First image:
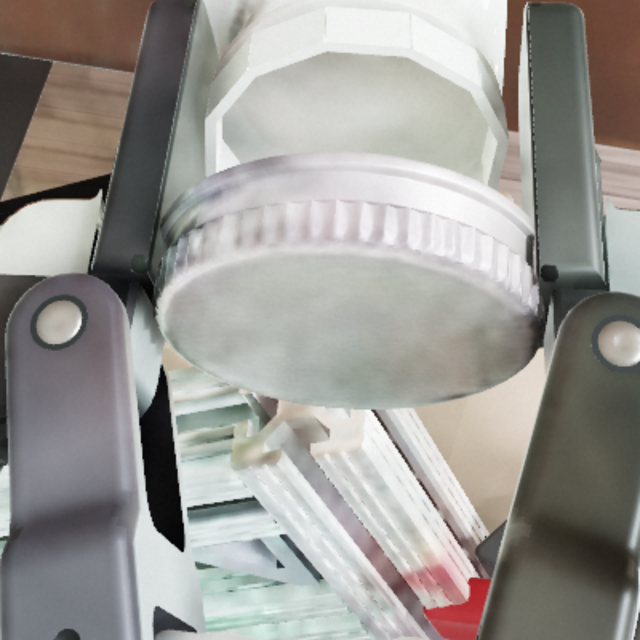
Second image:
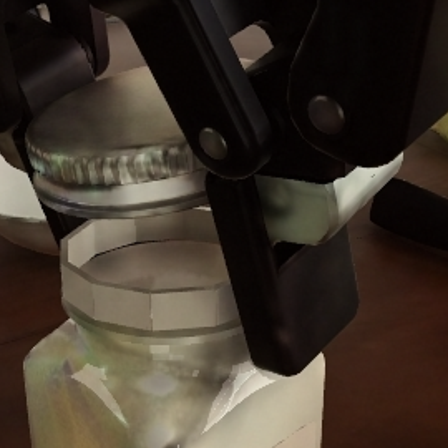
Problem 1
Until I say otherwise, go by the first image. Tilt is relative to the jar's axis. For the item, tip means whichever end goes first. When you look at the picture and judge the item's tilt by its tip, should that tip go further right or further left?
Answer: The tip should go further left.

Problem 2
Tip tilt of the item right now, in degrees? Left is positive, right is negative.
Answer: -2°

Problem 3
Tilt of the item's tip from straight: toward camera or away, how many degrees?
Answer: Toward, 11°

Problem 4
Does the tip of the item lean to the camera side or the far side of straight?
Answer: It leans to the camera side, by 11°.

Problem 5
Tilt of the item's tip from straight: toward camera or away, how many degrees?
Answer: Toward, 11°
